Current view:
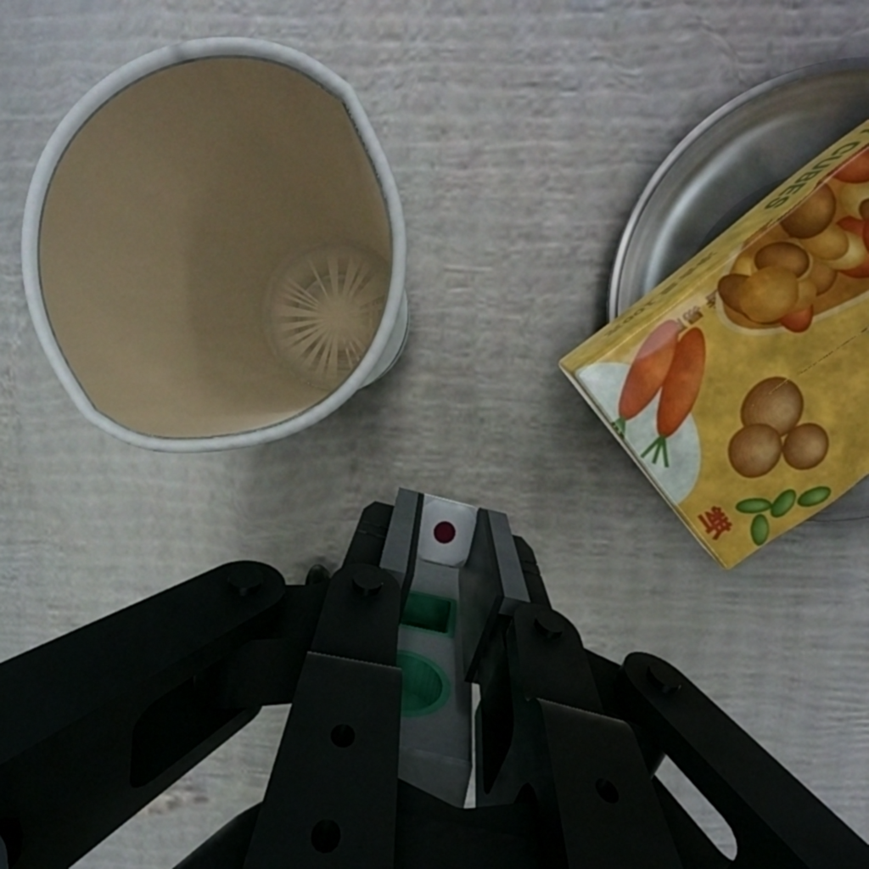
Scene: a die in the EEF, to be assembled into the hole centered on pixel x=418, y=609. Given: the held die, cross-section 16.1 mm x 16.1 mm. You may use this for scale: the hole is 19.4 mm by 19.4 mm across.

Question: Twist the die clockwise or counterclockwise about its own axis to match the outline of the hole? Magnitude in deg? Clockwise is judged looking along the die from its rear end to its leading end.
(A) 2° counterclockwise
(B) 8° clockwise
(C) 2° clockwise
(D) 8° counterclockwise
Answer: B

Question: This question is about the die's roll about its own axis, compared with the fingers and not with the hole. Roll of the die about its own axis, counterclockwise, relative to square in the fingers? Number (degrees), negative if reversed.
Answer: +1

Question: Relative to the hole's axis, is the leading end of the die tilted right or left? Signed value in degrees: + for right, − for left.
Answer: -3

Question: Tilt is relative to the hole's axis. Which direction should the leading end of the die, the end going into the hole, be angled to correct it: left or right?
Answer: right

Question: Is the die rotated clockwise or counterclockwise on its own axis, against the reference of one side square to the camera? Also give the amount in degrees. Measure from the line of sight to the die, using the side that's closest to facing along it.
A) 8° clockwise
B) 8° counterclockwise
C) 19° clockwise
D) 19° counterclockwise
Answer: B

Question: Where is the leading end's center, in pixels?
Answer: [433, 557]

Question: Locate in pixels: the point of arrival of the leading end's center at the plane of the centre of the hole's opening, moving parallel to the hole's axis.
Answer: [419, 631]

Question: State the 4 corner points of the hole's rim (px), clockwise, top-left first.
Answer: [392, 589], [451, 601], [447, 633], [380, 619]

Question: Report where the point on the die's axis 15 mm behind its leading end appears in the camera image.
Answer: [447, 503]

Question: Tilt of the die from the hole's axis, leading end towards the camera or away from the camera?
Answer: Towards

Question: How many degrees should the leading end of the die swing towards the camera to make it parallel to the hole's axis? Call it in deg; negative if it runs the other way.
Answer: -13

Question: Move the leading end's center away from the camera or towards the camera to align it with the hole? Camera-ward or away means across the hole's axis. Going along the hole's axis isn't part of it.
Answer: Away

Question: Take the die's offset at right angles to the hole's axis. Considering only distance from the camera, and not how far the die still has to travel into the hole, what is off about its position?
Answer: It is too close to the camera

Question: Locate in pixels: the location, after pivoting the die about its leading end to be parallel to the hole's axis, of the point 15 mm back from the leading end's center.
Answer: [443, 504]
